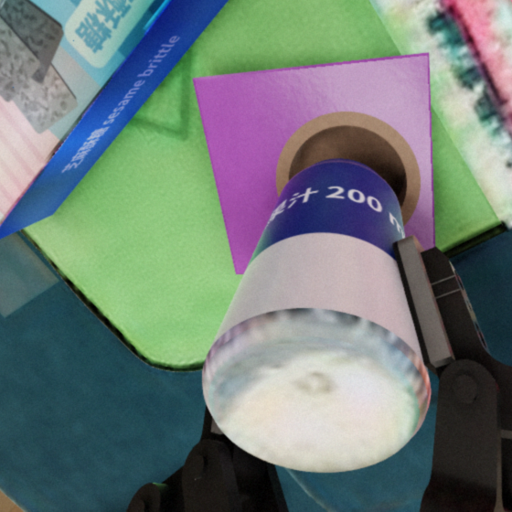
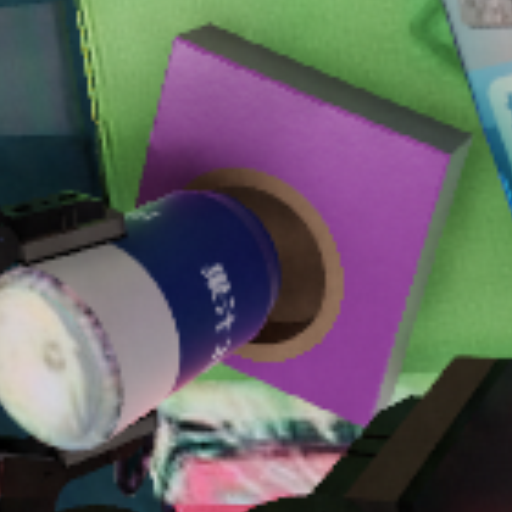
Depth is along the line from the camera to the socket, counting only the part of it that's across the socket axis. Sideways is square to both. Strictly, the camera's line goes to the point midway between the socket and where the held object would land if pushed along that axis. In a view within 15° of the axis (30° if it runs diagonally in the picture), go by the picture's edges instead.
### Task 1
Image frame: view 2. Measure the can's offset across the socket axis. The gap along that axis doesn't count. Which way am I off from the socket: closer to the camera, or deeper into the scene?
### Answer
Deeper into the scene.
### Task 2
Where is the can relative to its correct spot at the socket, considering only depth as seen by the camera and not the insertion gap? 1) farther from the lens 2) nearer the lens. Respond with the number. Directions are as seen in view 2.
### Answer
1
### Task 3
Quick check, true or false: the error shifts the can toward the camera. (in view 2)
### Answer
False
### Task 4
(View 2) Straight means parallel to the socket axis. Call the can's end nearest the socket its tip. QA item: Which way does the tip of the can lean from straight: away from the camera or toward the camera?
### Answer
The tip leans 6° toward the camera.
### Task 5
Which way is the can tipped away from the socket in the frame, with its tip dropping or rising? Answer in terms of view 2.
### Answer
dropping
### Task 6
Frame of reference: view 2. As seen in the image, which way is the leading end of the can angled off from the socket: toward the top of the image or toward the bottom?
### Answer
bottom
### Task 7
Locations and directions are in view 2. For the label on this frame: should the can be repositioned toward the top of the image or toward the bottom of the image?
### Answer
Bottom
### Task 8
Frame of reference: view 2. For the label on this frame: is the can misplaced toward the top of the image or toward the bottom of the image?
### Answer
Top
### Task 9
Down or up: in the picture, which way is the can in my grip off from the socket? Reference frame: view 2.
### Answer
up
